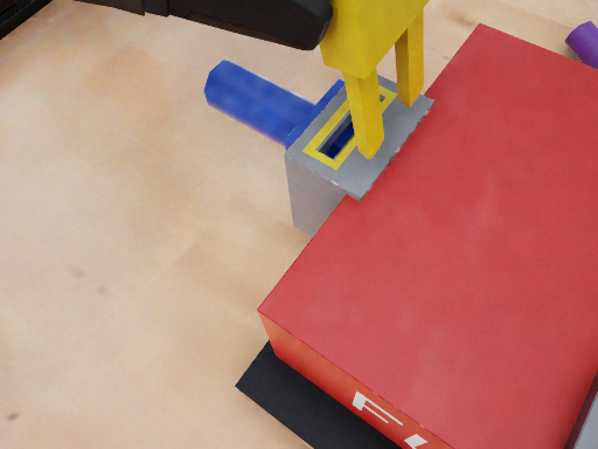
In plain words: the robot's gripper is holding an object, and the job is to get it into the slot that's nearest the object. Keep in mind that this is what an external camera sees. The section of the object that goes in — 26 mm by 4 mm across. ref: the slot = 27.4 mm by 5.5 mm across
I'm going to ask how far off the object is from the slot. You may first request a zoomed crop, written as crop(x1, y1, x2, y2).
crop(200, 0, 520, 320)
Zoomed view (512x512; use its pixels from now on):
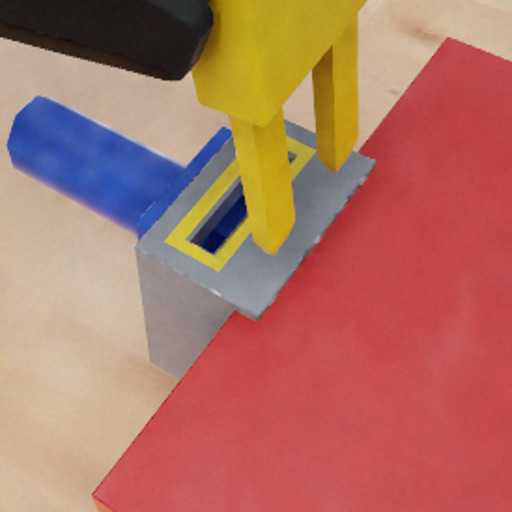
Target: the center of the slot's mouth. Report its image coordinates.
(242, 194)
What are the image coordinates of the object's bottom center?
(308, 203)
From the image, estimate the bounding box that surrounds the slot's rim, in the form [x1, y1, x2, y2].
[184, 140, 297, 254]
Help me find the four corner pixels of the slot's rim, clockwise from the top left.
(267, 140), (297, 153), (214, 254), (184, 238)
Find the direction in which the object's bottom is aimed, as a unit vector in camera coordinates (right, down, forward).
[0.22, 0.47, 0.86]
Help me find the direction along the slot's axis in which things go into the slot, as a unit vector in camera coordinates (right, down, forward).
[0.05, 0.47, 0.88]
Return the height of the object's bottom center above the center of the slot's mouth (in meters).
0.011 m
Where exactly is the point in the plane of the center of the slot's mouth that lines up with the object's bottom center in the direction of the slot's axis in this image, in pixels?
(300, 241)
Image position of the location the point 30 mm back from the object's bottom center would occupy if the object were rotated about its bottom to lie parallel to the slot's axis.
(334, 57)
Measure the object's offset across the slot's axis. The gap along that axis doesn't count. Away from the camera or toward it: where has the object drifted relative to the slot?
Toward it
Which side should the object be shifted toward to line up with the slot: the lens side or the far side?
the far side
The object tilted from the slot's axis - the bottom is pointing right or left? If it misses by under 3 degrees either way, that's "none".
right
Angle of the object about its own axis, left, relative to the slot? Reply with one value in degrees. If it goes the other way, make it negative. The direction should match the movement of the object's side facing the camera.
+1
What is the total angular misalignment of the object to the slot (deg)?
10 degrees
